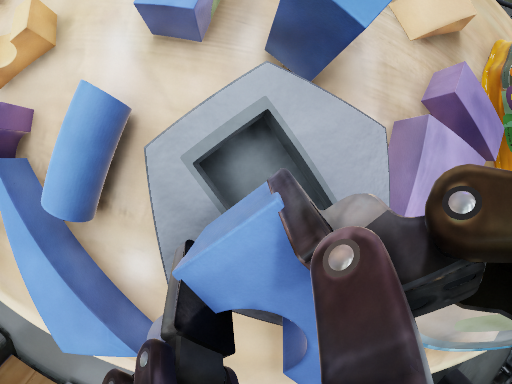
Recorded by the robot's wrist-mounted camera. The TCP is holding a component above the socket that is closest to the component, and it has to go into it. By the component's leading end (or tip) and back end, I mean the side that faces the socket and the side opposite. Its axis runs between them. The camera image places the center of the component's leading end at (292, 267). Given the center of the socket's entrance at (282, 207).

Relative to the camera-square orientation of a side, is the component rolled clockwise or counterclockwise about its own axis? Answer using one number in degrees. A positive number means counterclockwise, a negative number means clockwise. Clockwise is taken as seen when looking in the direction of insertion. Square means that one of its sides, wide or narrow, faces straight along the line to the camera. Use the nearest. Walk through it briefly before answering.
Across its leading end, its midline runs from (258, 287) to (328, 244)
Square to the camera, that would run from (250, 271) to (334, 261)
So it's rolled about 28° counterclockwise
Answer: 28

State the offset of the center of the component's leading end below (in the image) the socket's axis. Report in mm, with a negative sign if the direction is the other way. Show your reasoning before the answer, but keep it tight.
Leading end at (292, 267), socket at (282, 207)
Gap along the axis ≈ 5.4 mm
Pushed straight in, it lands at (289, 262)
Its miss has a component of 55.2 px toward the bottom of the picture
Scale that way ≈ 2.16 px/mm
Offset = 55.2 / 2.16 = 25.6 mm
Answer: 25.6

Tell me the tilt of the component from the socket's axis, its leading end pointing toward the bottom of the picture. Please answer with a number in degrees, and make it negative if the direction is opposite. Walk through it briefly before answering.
Leading end at (292, 267)
30 mm back along its center line: (297, 312)
If it were straight, that would be at (313, 303)
The difference has a component of 8.2 px toward the bottom of the picture
At about 2.44 px/mm, that's 8.2 / 2.44 = 3.4 mm
Its back end leans asin(3.4 / 30) = 7° that way, so its leading end points toward the top of the picture
Answer: -7

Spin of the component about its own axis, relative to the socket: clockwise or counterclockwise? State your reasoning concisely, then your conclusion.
Across its leading end, its midline runs from (258, 287) to (328, 244)
Matched to the socket, that would run from (257, 286) to (329, 245)
So it's rolled about 2° counterclockwise
Answer: Counterclockwise

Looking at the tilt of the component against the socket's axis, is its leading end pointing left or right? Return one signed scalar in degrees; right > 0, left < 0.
10

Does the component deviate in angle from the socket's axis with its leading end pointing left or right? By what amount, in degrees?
Right, 10°
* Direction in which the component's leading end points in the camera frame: [0.08, -0.23, 0.97]
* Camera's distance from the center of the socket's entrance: 10.3 cm
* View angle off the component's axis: 31°
